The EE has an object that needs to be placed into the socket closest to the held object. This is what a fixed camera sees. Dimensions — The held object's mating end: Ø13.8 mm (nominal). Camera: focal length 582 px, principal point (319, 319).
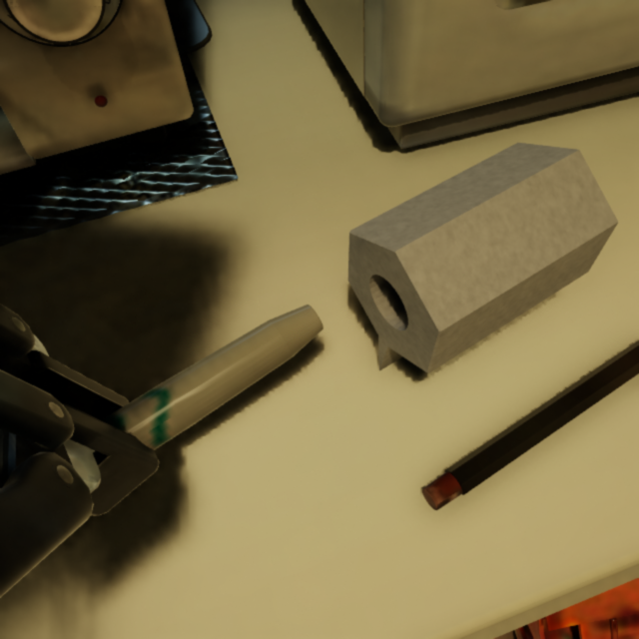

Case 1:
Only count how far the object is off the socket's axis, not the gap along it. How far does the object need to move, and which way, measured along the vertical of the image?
7 mm toward the bottom

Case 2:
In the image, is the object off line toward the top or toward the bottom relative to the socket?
Toward the top

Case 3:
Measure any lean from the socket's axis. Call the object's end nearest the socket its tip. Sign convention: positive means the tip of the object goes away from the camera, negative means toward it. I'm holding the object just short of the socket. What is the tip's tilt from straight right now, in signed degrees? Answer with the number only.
-5

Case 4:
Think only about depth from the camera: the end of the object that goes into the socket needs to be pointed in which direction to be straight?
Away from the camera

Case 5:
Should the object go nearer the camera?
Yes

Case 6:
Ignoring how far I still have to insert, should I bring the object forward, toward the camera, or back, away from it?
I should bring it forward.

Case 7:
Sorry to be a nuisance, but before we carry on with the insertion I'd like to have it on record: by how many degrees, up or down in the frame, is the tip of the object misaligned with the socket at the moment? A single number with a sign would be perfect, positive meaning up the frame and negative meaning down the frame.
+3°

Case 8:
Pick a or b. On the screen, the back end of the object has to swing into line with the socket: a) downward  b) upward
b

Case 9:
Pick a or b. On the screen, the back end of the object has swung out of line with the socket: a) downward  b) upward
a
